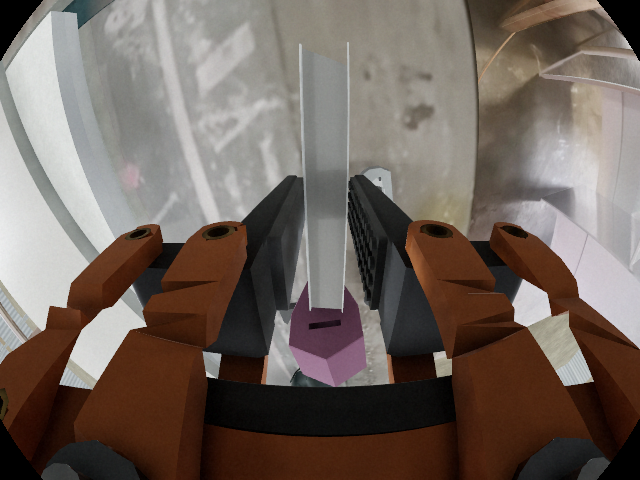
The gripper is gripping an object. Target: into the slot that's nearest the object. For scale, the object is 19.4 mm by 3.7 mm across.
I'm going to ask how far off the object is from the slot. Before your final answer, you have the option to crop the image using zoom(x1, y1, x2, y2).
zoom(260, 170, 450, 360)
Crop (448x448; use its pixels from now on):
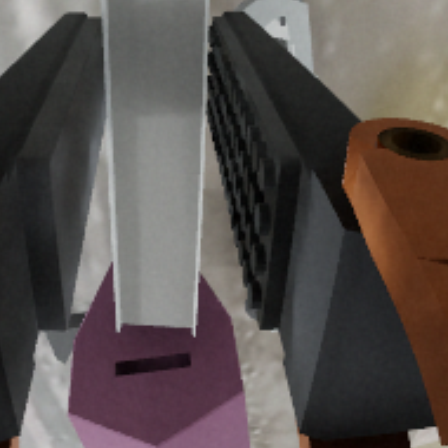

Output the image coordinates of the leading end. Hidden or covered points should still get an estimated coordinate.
(156, 328)

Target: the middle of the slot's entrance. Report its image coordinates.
(152, 364)

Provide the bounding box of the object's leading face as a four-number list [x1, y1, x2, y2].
[116, 321, 195, 336]

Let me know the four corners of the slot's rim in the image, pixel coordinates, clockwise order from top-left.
(115, 362), (189, 352), (191, 366), (114, 376)

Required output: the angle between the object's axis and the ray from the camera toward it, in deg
45

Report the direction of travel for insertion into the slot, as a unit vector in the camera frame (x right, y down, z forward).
[0.19, 0.83, 0.52]

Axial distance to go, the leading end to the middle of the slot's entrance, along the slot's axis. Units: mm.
16.1 mm

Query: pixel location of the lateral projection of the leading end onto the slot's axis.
(141, 325)

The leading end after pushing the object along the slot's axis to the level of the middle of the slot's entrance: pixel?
(166, 367)

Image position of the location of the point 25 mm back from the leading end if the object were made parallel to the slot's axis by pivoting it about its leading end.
(137, 254)

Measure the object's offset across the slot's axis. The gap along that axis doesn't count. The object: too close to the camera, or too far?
Too close

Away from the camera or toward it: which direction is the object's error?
Toward the camera.

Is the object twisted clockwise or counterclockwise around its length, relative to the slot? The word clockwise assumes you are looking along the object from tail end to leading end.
Clockwise

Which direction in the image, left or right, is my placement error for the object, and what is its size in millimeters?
Right, 3.4 mm

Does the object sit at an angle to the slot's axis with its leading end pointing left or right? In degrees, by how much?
10° left

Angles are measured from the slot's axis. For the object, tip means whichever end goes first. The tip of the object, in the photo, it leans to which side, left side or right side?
left

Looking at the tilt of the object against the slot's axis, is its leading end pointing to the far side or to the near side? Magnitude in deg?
1° to the near side
